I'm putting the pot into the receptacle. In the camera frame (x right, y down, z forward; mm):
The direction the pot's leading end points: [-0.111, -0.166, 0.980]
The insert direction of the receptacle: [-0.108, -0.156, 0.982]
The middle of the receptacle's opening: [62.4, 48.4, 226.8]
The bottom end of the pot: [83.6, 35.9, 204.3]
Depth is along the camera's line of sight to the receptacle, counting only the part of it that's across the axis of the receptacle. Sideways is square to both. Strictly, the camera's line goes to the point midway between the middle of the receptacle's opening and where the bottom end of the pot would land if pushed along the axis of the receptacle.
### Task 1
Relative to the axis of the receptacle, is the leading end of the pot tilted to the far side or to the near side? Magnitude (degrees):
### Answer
Near side, 1°

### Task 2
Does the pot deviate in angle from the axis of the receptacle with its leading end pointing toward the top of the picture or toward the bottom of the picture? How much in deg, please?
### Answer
0°

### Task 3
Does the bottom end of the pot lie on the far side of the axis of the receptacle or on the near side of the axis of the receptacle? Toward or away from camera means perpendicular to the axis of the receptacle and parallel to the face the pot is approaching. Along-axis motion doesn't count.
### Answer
Far side

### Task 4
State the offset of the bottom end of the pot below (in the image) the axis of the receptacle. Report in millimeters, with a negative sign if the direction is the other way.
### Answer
-24.2
